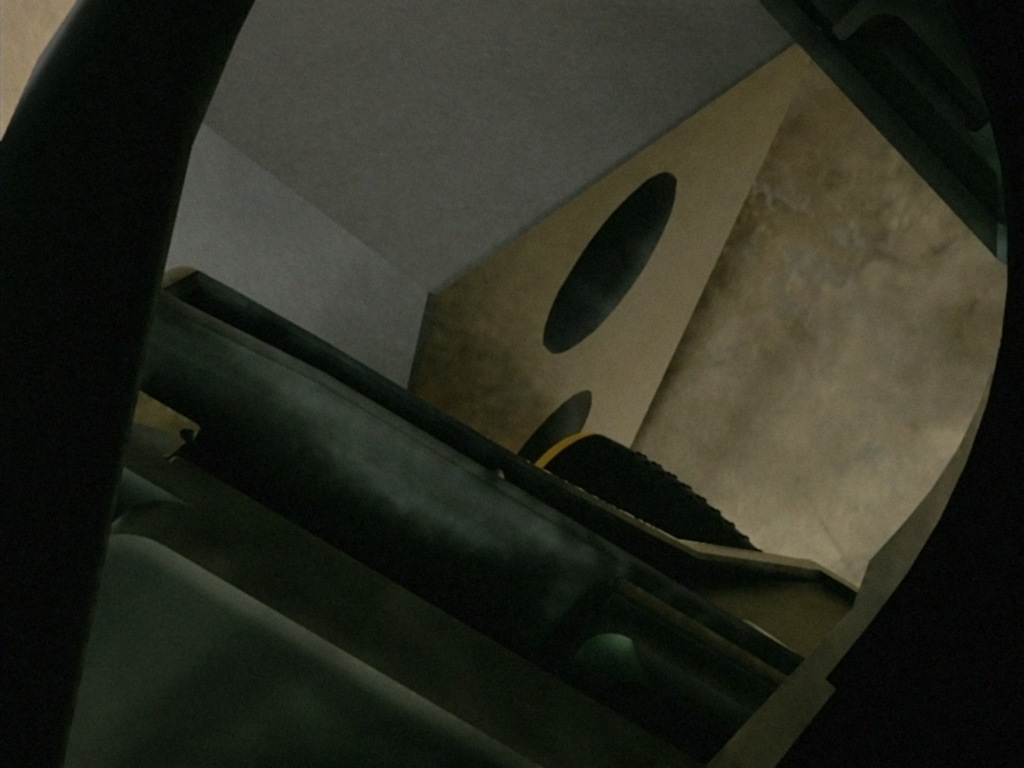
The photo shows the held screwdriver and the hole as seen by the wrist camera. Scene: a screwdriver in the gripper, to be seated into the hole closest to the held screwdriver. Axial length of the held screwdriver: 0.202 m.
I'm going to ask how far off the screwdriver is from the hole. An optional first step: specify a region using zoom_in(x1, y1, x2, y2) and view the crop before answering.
zoom_in(420, 330, 660, 570)
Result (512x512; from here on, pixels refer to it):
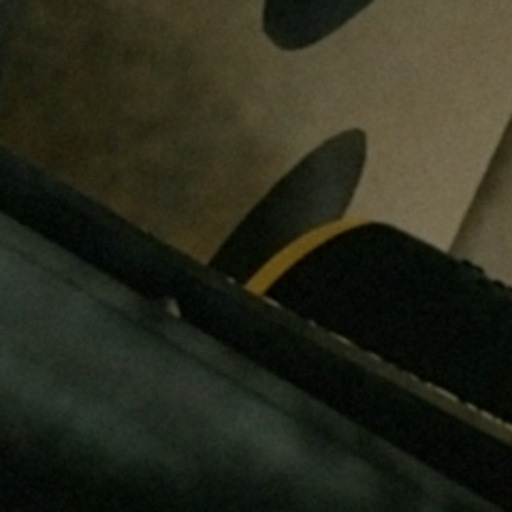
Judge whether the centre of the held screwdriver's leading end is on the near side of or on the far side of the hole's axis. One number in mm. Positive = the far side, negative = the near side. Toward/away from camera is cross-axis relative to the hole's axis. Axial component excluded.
+0.2
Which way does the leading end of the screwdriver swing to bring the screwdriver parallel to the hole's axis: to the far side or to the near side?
near side
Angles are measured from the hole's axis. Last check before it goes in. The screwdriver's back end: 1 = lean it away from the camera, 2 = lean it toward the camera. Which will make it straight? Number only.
1
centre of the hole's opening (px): [253, 282]
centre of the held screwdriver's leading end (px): [275, 295]
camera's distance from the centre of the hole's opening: 21.0 cm
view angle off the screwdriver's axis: 65°
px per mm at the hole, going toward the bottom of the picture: 12.1
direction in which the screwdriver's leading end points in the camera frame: [-0.64, -0.60, 0.48]
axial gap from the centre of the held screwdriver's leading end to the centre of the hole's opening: 2.1 mm
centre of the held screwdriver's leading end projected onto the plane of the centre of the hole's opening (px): [256, 279]
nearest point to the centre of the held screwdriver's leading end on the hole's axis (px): [273, 297]
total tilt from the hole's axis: 13°
